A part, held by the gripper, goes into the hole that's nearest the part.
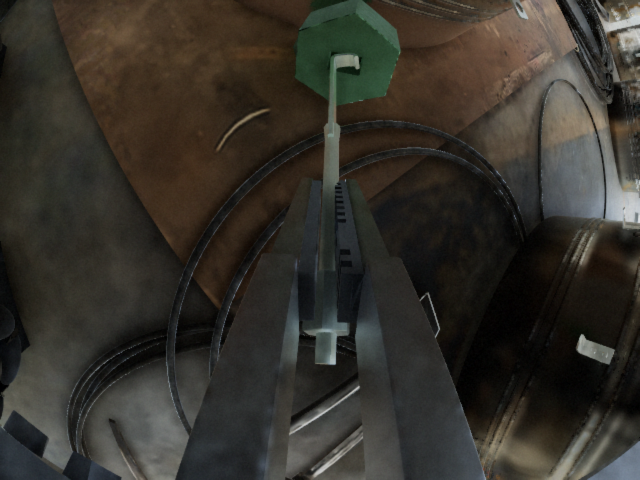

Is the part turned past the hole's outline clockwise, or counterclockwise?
counterclockwise
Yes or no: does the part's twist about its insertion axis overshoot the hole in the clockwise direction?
No
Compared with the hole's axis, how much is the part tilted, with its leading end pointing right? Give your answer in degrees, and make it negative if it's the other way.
-6
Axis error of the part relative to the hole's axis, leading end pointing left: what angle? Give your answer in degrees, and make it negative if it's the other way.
6
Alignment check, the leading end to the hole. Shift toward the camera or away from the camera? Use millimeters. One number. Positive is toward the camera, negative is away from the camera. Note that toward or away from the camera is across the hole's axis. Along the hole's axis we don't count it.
-3.5
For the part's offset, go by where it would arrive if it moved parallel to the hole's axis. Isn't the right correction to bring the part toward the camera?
No
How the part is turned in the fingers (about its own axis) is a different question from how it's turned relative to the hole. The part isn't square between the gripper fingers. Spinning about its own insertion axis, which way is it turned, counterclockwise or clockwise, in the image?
counterclockwise
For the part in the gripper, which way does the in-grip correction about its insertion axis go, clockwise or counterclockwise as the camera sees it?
clockwise
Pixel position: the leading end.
(344, 59)
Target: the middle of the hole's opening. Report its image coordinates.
(344, 63)
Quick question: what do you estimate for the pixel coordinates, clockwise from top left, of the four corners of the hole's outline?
(329, 51), (363, 57), (359, 76), (326, 69)
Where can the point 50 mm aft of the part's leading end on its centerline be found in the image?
(347, 108)
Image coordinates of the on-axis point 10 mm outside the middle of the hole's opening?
(343, 71)
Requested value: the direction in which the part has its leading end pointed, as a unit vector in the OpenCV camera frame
[0.04, -0.88, 0.47]
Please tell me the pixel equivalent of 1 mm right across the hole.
1.8
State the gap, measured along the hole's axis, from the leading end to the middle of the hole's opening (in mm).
1.4 mm
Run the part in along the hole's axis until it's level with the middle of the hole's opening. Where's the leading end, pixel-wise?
(344, 58)
